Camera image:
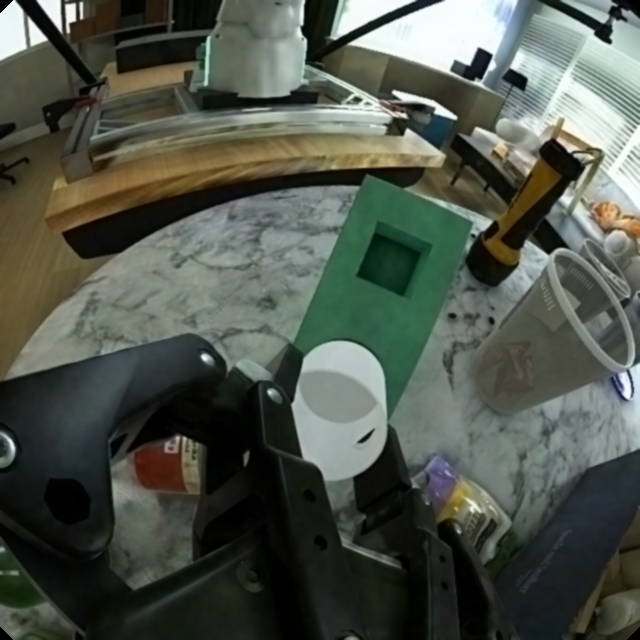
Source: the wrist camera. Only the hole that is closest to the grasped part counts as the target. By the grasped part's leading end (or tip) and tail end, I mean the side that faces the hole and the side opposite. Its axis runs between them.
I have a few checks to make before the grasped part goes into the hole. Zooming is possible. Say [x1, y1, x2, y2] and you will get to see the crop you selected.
[260, 280, 430, 450]
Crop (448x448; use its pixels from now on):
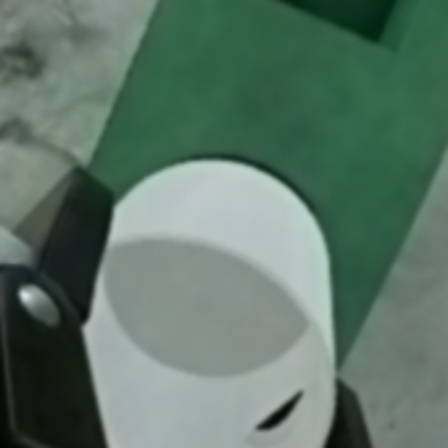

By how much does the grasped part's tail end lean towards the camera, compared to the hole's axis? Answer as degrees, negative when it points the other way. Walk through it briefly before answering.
If it were straight, the grasped part would be seen about 16° from end-on
It's seen about 21° from end-on
Its tail end leans 21 - 16 = 5° further from the camera, so its leading end points nearer to the camera
Answer: -5

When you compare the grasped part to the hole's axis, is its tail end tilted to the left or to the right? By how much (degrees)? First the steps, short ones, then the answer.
Leading end at x=212, y=273
30 mm back along its center line: x=188, y=337
If it were straight, that would be at x=203, y=325
The difference has a component of 13.7 px to the left
At about 6.39 px/mm, that's 13.7 / 6.39 = 2.1 mm
Its tail end leans asin(2.1 / 30) = 4° that way, so its leading end points to the right
Answer: Left, 4°

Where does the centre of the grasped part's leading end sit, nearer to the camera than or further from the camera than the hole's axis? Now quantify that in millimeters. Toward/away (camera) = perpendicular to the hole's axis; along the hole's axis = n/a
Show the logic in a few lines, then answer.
Leading end at x=212, y=273, hole at x=214, y=267
Gap along the axis ≈ 11.5 mm
Pushed straight in, it lands at x=214, y=258
Its miss has a component of 9.1 px nearer to the camera
Scale that way ≈ 4.66 px/mm
Offset = 9.1 / 4.66 = 2.0 mm
Answer: Nearer, 2.0 mm
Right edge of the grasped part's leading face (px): x=329, y=292
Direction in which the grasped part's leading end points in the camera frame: [0.19, -0.14, 0.97]
